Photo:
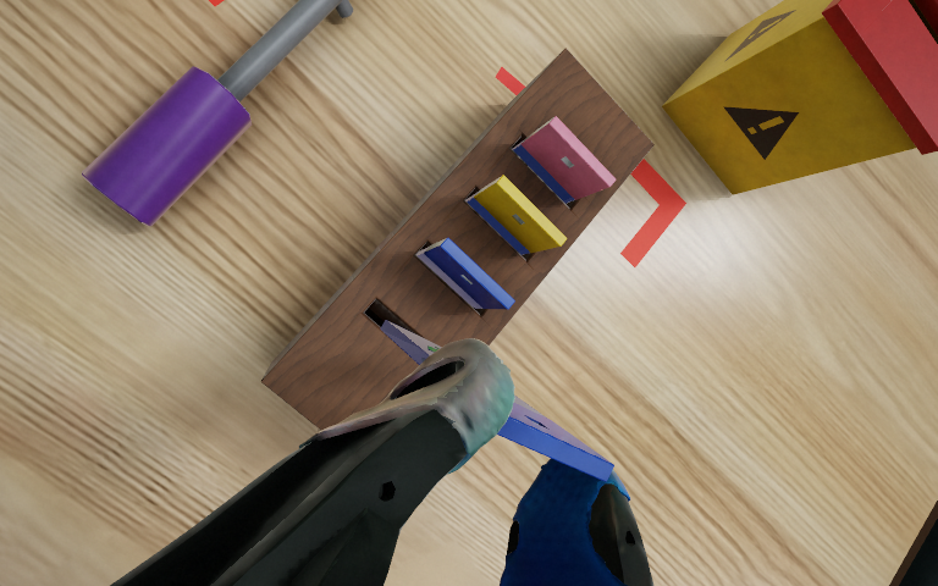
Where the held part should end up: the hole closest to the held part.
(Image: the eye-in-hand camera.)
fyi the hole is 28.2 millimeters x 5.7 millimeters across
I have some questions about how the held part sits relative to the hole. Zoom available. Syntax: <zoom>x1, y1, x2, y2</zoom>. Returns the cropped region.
<zoom>340, 180, 610, 450</zoom>
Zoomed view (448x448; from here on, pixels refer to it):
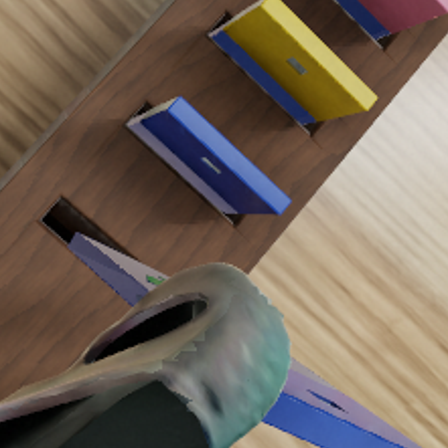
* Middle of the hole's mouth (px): x=107, y=258
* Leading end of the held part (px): x=135, y=270
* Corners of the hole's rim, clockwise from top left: x=61, y=194, x=175, y=295, x=153, y=321, x=37, y=220
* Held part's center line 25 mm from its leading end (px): x=184, y=309
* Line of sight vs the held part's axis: 22°
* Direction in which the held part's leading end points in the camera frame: [-0.37, -0.15, 0.92]
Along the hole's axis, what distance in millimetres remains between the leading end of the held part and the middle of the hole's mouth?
Hard to tell when looking along the axis: probably 9 to 27 mm. A look from the side would help.
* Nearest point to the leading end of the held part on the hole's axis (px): x=121, y=262
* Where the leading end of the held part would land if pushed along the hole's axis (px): x=121, y=265
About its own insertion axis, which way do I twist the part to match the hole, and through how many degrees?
Clockwise, through 15 degrees.
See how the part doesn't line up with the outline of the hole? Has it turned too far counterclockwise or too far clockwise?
counterclockwise
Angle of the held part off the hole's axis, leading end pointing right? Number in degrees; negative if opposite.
-6
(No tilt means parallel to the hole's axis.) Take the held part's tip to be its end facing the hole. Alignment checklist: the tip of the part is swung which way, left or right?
left
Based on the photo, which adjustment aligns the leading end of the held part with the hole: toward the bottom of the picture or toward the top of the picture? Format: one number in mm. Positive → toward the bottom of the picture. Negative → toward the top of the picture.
-1.4
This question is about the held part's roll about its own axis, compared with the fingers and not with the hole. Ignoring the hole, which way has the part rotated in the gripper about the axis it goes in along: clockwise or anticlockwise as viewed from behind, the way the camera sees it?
anticlockwise
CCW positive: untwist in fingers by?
-15°
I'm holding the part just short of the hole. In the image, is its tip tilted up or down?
Up
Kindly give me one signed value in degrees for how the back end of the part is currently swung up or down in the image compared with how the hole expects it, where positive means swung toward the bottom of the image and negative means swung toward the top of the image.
+10°
